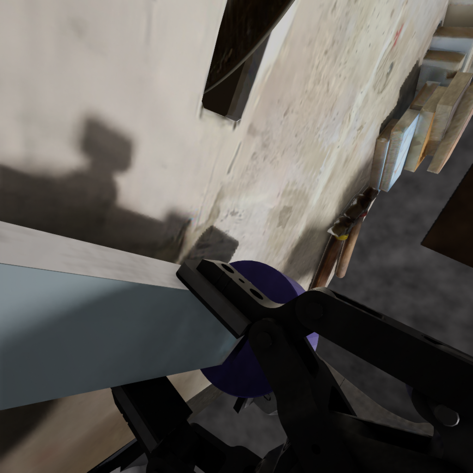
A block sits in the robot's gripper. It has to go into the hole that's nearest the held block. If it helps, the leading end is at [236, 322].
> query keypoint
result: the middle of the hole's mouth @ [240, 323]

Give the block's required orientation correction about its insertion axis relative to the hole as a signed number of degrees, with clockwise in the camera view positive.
-6.3°
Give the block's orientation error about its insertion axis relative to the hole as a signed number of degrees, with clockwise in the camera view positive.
6.3°
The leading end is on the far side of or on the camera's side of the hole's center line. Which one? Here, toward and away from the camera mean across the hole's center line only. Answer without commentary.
Camera's side
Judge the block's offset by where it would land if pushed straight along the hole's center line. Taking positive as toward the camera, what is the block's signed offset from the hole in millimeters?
+13.2 mm
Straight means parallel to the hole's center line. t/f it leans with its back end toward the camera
false
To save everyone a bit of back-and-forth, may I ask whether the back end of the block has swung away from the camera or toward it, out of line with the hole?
Away
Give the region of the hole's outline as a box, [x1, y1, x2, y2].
[211, 284, 271, 364]
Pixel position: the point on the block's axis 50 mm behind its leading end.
[176, 322]
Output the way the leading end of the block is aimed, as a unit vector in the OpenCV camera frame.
[0.57, 0.27, 0.78]
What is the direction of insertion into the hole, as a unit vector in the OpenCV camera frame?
[0.45, 0.30, 0.84]
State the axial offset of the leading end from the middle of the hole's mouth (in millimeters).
33.4 mm
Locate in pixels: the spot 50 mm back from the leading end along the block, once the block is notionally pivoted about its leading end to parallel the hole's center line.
[187, 321]
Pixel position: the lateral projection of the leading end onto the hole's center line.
[218, 323]
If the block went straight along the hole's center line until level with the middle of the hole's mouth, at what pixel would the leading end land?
[256, 323]
